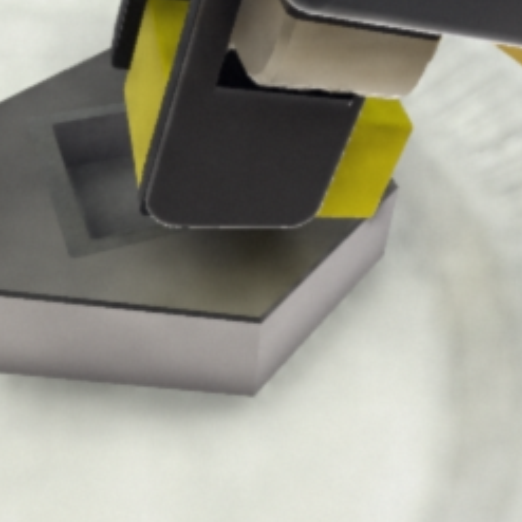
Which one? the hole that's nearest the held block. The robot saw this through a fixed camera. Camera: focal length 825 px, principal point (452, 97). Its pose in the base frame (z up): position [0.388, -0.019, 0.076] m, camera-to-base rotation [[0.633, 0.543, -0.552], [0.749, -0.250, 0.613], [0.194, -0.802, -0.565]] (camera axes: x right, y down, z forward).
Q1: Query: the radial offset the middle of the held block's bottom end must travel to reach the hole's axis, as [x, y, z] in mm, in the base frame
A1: [-20.1, -0.6, 0.0]
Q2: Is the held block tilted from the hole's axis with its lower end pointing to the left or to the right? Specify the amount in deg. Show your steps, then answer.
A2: Lower end at (247, 154)
10 mm back along its center line: (266, 100)
If it were straight, that would be at (250, 99)
The difference has a component of 15.3 px to the right
At about 7.37 px/mm, that's 15.3 / 7.37 = 2.1 mm
Its tail end leans asin(2.1 / 10) = 12° that way, so its lower end points to the left
=> left, 12°
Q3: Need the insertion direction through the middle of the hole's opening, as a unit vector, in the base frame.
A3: [0.00, 0.00, -1.00]
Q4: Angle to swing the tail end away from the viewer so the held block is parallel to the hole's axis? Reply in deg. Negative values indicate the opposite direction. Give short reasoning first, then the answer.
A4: If it were straight, the held block would be seen about 50° from end-on
It's seen about 53° from end-on
Its tail end leans 53 - 50 = 3° away from the viewer, so its lower end points toward the viewer
=> -3
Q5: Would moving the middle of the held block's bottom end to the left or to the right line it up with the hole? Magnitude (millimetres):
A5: left, 10.0 mm
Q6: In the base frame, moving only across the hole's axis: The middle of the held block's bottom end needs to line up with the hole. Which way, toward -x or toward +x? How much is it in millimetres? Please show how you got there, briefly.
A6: Move to the right ≈ -10.0 mm, along [0.47, 0.88, 0.00]
Move away from the viewer ≈ 17.4 mm, along [-0.88, 0.47, 0.00]
x: -10.0 × 0.47 + 17.4 × -0.88 = -20.0 mm
=> -x, 20.0 mm
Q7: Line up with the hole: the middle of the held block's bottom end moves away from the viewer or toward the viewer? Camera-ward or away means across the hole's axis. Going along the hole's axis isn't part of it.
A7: away
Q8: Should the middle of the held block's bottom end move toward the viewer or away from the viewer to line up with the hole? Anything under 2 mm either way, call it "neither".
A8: away
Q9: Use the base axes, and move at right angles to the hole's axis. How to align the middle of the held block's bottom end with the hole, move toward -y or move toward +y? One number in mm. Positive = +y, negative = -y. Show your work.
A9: Move to the right ≈ -10.0 mm, along [0.47, 0.88, 0.00]
Move away from the viewer ≈ 17.4 mm, along [-0.88, 0.47, 0.00]
y: -10.0 × 0.88 + 17.4 × 0.47 = -0.6 mm
=> -0.6
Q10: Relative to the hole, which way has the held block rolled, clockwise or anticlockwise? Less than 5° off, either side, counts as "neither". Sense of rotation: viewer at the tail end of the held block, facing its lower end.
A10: clockwise
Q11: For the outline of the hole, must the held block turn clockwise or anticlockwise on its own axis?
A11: anticlockwise
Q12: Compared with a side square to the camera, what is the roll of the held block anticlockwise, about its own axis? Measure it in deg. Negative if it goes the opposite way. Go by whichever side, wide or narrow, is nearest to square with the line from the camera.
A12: 23
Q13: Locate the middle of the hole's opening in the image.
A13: (180, 155)
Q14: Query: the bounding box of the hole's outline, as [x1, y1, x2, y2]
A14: [50, 90, 310, 240]
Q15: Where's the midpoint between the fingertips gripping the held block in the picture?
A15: (204, 128)
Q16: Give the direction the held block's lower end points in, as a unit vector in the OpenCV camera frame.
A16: [-0.38, 0.80, 0.47]
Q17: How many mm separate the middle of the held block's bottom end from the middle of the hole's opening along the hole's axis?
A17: 15.3 mm
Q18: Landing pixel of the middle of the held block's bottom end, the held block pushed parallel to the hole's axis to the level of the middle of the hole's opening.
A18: (241, 229)
